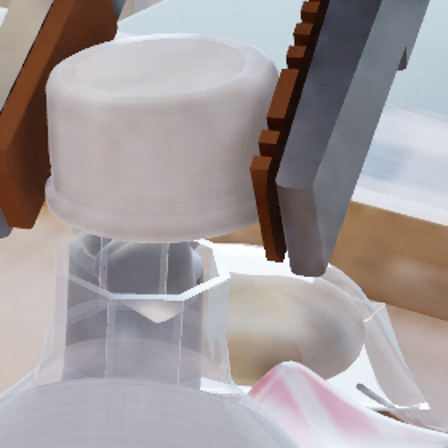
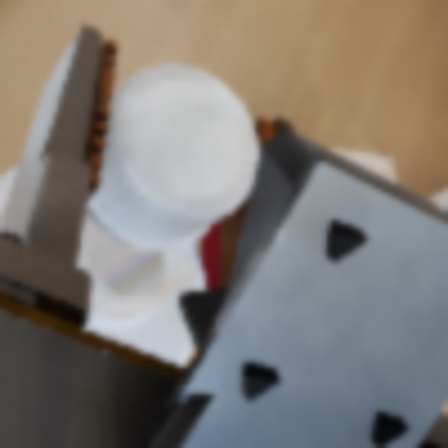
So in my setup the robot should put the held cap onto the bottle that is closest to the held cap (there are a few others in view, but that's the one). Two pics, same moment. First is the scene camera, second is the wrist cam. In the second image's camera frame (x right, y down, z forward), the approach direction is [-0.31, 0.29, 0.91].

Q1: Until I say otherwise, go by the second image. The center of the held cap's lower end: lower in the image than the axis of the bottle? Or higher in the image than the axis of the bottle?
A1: higher
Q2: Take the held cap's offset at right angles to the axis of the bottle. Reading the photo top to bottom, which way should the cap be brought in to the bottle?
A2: Toward the bottom
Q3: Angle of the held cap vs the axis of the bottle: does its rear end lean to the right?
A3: yes
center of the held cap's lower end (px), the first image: [167, 193]
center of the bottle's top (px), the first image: [141, 259]
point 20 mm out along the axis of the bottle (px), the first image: [147, 122]
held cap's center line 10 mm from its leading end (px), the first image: [162, 118]
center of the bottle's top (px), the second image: [135, 244]
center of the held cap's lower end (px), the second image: [145, 170]
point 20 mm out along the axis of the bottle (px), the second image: [173, 216]
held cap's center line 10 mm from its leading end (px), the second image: [171, 151]
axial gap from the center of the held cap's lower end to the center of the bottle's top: 14.3 mm
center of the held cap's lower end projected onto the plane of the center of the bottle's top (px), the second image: [120, 193]
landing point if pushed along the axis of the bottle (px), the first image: [161, 294]
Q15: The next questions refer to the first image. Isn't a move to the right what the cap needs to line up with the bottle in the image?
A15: No
